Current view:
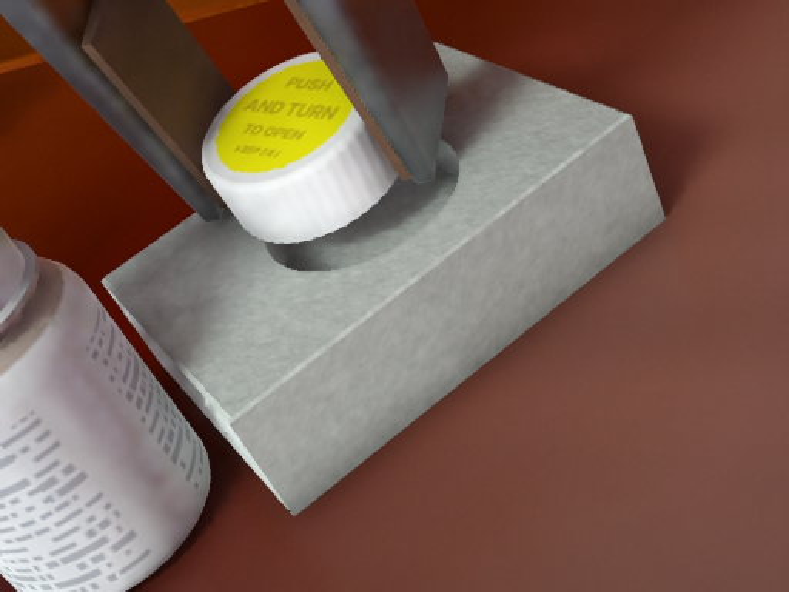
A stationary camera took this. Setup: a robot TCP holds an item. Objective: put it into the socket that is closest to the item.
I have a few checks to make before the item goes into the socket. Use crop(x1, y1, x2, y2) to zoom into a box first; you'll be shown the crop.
crop(110, 0, 560, 450)
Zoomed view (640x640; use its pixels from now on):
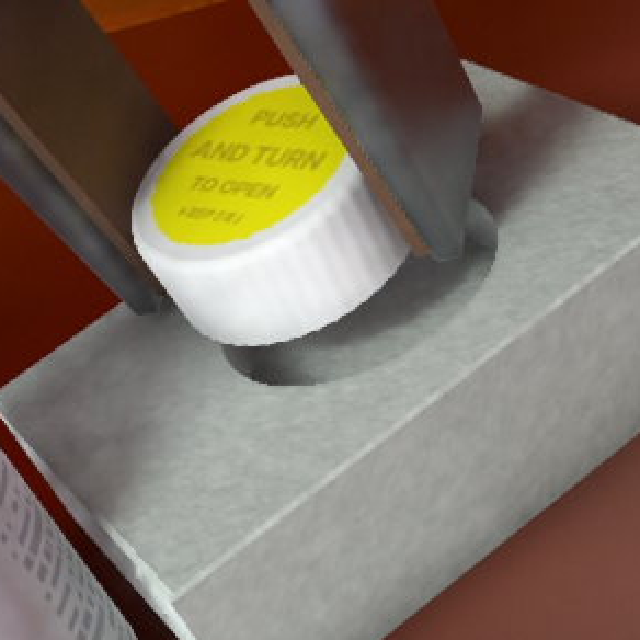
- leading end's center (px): x=301, y=242
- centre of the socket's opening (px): x=356, y=283
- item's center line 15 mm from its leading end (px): x=250, y=163
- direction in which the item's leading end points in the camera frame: [0.40, 0.62, 0.67]
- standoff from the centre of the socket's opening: 3 mm
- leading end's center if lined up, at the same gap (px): x=347, y=265
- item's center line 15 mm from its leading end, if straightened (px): x=254, y=153
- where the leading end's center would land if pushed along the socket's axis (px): x=311, y=260

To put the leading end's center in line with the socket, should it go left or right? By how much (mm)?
right, 4 mm

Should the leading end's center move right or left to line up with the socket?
right

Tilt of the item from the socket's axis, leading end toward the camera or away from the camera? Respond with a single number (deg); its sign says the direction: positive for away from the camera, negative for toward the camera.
7

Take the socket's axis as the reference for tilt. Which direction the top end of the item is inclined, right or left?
It is inclined to the left.

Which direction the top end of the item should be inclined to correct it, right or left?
It should be inclined to the right.

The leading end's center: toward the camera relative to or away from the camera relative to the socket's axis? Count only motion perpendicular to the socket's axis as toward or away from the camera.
away

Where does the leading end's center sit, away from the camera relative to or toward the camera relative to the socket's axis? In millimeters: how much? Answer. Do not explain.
away, 11 mm
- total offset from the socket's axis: 12 mm
